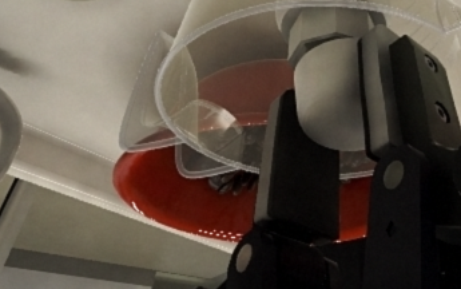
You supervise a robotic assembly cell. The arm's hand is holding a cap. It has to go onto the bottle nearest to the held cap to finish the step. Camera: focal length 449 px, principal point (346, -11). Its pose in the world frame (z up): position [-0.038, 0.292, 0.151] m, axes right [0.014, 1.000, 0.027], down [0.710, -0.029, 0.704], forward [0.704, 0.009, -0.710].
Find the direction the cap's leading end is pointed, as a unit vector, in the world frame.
[0.12, -0.01, -0.99]
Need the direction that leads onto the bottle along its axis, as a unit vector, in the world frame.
[0.00, 0.00, -1.00]
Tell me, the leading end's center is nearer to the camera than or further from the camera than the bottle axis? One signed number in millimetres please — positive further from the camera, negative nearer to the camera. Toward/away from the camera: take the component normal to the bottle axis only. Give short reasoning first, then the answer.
Leading end at (350, 78), bottle at (334, 62)
Gap along the axis ≈ 2.7 mm
Pushed straight on, it lands at (349, 70)
Its miss has a component of 8.7 px further from the camera
Scale that way ≈ 2.04 px/mm
Offset = 8.7 / 2.04 = 4.3 mm
Answer: 4.3
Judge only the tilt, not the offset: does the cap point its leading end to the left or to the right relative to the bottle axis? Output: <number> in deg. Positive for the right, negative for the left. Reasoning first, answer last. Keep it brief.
Leading end at (350, 78)
10 mm back along its center line: (351, 106)
If it were straight, that would be at (351, 109)
The difference has a component of 0.5 px to the right
At about 3.68 px/mm, that's 0.5 / 3.68 = 0.1 mm
Its rear end leans asin(0.1 / 10) = 1° that way, so its leading end points to the left
Answer: -1
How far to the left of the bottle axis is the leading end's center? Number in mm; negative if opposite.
-4.4
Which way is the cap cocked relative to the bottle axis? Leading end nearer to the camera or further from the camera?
Further
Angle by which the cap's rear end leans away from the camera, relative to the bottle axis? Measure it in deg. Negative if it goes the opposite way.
-7
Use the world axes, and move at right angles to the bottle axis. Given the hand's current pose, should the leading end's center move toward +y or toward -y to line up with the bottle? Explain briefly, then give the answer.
Move to the right ≈ -4.4 mm, along [0.01, 1.00, 0.00]
Move further from the camera ≈ -4.3 mm, along [1.00, -0.01, 0.00]
y: -4.4 × 1.0 + -4.3 × -0.01 = -4.4 mm
Answer: -y
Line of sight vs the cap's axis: 49°
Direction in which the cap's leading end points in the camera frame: [-0.04, -0.61, 0.79]
